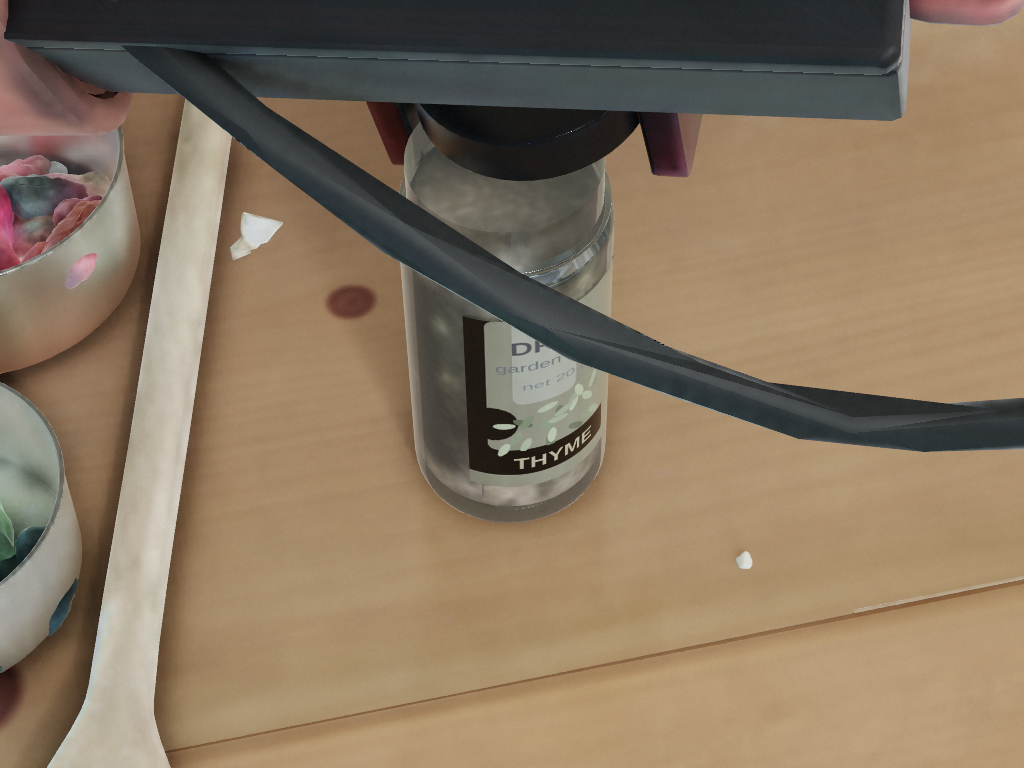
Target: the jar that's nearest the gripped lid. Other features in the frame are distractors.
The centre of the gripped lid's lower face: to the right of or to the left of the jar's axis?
right
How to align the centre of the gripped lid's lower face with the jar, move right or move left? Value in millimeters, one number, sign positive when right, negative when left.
-6
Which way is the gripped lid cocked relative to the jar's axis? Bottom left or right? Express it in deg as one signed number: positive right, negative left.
8
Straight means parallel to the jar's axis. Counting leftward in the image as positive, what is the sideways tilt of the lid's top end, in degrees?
8°
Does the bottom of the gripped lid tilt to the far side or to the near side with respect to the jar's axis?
far side
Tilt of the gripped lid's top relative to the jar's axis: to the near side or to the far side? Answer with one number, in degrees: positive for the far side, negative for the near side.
-8
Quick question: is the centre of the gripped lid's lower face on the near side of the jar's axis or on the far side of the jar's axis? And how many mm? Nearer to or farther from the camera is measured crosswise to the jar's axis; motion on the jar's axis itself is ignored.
13 mm to the far side
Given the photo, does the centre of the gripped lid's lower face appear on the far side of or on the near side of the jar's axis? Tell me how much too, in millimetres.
13 mm to the far side
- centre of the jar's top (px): (504, 157)
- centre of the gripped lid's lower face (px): (535, 82)
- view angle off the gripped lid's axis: 39 deg
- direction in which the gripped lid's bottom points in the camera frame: [0.15, 0.50, 0.85]
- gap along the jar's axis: 6 mm
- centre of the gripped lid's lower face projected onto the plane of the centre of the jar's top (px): (535, 106)
